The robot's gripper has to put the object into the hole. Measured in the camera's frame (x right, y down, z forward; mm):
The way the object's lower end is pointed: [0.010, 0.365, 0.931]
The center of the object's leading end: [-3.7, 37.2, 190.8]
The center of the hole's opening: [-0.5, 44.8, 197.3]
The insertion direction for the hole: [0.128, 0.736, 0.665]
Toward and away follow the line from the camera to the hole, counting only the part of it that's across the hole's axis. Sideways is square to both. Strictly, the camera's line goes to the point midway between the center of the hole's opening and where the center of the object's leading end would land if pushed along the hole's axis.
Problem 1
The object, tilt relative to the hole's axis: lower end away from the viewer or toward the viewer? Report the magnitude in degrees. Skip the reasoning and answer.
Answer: away, 27°
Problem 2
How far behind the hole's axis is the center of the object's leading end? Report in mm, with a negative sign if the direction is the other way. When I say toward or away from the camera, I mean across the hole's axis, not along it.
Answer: 0.7
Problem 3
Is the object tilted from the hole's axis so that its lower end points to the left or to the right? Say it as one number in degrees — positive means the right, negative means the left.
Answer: -1
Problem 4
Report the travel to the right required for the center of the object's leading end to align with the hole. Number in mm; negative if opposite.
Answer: 1.8
